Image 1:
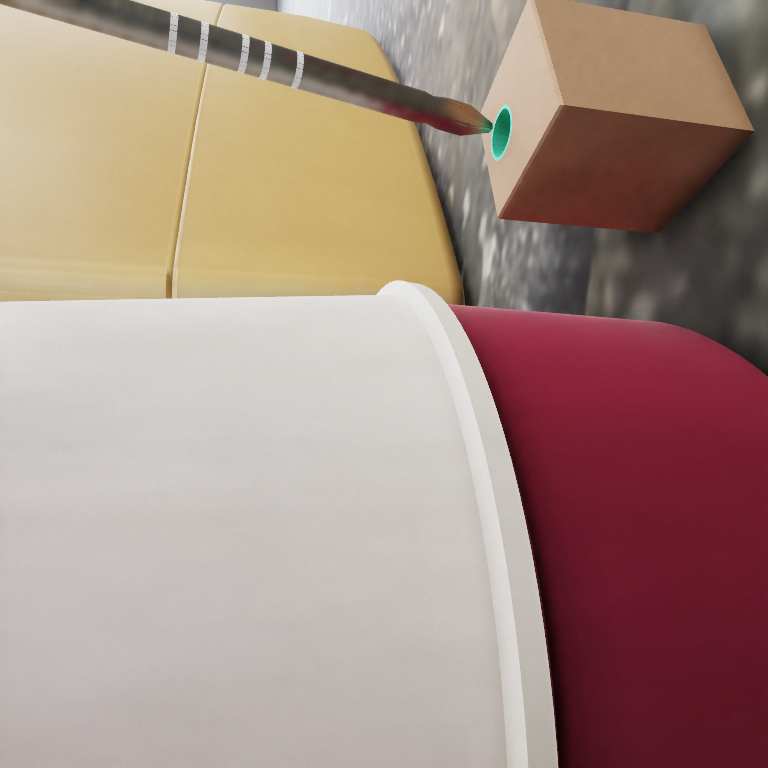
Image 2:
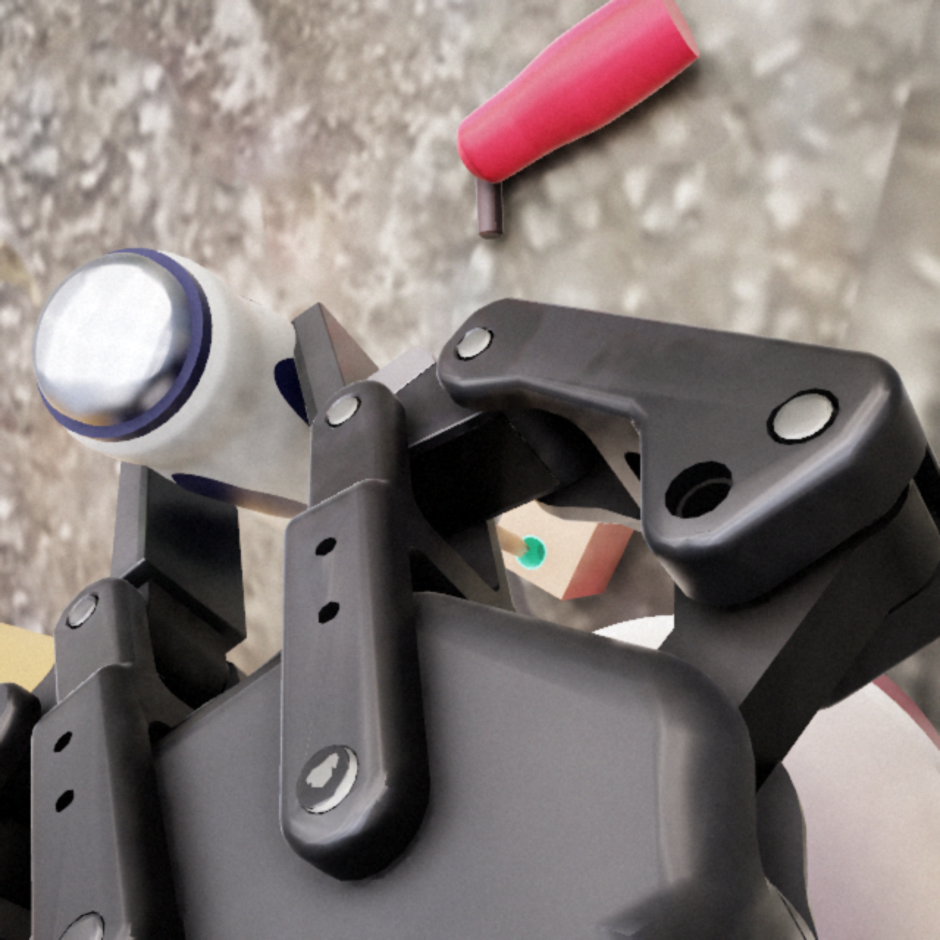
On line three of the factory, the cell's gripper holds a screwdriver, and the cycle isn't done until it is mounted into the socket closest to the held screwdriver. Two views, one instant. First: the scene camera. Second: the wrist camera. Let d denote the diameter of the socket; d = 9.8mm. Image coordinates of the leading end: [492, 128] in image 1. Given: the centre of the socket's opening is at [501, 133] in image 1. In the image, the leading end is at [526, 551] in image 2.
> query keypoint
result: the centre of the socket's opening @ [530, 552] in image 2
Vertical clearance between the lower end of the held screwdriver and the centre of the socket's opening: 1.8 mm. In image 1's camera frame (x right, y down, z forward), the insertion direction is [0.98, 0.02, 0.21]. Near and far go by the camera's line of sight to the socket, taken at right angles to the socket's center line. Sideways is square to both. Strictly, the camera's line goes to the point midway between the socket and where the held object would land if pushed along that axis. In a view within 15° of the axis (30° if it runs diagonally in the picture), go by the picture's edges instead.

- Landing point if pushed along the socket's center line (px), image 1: [500, 129]
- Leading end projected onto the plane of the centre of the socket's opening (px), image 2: [528, 550]

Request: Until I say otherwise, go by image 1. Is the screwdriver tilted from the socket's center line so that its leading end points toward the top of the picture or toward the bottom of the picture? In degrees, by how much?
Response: Down, 7 deg

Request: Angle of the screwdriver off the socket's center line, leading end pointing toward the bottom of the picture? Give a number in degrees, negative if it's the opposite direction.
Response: 7
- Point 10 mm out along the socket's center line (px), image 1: [457, 127]
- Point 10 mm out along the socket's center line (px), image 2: [518, 553]
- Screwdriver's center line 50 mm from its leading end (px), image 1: [267, 61]

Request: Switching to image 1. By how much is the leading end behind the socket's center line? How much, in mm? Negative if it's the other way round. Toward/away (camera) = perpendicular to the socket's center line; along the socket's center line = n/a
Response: 0.8
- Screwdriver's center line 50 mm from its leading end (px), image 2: [478, 526]

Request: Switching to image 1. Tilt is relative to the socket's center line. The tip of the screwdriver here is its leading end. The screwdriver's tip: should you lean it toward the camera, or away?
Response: toward

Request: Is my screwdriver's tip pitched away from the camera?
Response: Yes.

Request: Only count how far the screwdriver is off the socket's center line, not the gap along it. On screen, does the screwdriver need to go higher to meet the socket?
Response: No

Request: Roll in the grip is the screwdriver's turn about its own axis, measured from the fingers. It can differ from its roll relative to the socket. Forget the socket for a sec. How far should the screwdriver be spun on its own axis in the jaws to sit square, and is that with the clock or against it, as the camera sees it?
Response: 11 degrees with the clock

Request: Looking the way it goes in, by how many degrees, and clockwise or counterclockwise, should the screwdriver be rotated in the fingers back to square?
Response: It should be rotated 11° clockwise back to square.
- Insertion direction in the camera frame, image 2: [0.45, 0.05, 0.89]
